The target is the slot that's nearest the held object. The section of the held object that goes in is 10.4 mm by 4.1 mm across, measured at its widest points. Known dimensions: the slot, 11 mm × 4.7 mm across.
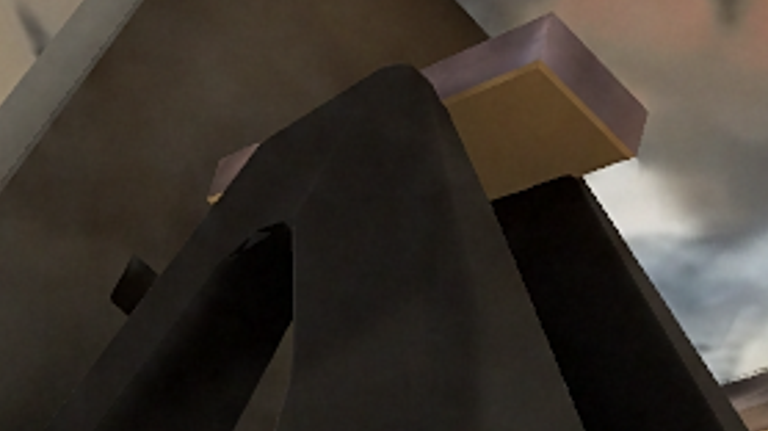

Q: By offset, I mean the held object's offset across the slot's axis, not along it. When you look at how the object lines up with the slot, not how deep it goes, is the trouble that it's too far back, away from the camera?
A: Yes
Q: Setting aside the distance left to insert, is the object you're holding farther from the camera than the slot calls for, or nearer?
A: Farther
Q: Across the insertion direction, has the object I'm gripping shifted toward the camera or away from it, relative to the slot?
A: It has shifted away from the camera.
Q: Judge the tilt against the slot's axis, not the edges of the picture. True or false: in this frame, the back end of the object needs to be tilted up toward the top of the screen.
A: True
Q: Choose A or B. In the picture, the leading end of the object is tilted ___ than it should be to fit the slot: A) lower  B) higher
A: B
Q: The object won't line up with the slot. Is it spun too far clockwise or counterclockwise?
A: It's spun 8° too far counterclockwise.
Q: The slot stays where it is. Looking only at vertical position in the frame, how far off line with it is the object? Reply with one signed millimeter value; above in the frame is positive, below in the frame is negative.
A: +4.3 mm
